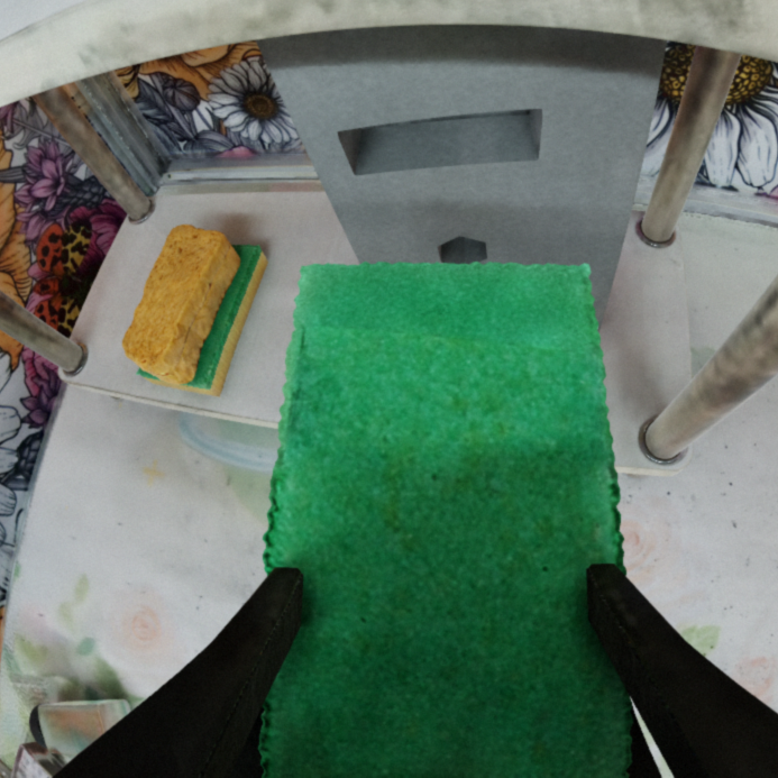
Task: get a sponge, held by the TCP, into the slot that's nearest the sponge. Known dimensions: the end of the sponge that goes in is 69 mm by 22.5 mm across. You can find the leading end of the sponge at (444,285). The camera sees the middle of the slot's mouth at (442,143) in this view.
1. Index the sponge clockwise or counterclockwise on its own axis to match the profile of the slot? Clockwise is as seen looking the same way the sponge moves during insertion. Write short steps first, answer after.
Across its leading end, its midline runs from (310,287) to (578,287)
Matched to the slot, that would run from (315,296) to (581,277)
So it's rolled about 7° clockwise
Answer: counterclockwise
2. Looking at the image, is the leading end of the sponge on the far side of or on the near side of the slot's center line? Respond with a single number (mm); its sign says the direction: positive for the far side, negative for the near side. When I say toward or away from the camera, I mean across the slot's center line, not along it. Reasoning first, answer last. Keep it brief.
Leading end at (444,285), slot at (442,143)
Gap along the axis ≈ 72.1 mm
Pushed straight in, it lands at (441,104)
Its miss has a component of 39.5 px to the near side
Scale that way ≈ 2.15 px/mm
Offset = 39.5 / 2.15 = 18.4 mm
Answer: -18.4
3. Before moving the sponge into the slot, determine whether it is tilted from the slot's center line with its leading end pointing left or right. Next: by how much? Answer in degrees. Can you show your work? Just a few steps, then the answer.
Leading end at (444,285)
50 mm back along its center line: (443,486)
If it were straight, that would be at (447,488)
The difference has a component of 4.1 px left
At about 4.75 px/mm, that's 4.1 / 4.75 = 0.9 mm
Its tail end leans asin(0.9 / 50) = 1° that way, so its leading end points right
Answer: 1 degree right
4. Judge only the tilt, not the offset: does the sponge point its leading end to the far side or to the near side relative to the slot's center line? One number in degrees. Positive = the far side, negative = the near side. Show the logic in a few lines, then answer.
If it were straight, the sponge would be seen about 58° from end-on
It's seen about 56° from end-on
Its tail end leans 58 - 56 = 2° to the near side, so its leading end points to the far side
Answer: 2
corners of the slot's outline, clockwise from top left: (336,131), (542,108), (541,159), (354,178)
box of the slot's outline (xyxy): [336, 108, 542, 178]
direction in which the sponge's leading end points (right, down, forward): [0.00, -0.89, 0.46]
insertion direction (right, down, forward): [-0.02, -0.90, 0.43]
